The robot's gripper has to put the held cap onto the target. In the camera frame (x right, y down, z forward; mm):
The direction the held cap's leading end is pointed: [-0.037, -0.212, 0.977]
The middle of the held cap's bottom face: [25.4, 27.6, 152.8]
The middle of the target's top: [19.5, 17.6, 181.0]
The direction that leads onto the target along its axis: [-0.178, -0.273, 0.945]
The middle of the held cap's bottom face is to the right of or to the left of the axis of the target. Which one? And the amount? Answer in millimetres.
right, 0.4 mm
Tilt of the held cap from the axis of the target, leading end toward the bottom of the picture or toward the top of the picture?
down
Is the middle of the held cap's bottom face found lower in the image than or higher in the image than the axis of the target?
lower
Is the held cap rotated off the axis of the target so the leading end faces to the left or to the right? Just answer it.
right
